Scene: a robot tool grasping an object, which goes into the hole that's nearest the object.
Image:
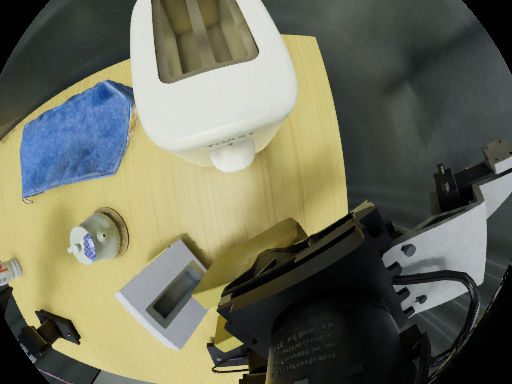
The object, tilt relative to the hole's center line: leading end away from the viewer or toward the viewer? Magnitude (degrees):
Toward, 5°
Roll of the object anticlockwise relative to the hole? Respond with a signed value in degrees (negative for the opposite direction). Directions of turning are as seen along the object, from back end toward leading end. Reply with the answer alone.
+1
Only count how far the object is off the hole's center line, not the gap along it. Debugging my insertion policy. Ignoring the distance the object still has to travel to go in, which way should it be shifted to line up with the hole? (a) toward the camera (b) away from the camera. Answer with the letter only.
a
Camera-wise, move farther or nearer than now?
Nearer
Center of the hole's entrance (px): (179, 291)
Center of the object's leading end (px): (210, 280)
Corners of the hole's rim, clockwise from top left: (190, 264), (203, 278), (168, 322), (151, 306)
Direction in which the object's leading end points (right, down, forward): [-0.76, 0.52, 0.39]
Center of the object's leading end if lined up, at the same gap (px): (190, 288)
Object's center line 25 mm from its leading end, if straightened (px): (222, 276)
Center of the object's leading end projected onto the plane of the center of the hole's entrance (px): (199, 284)
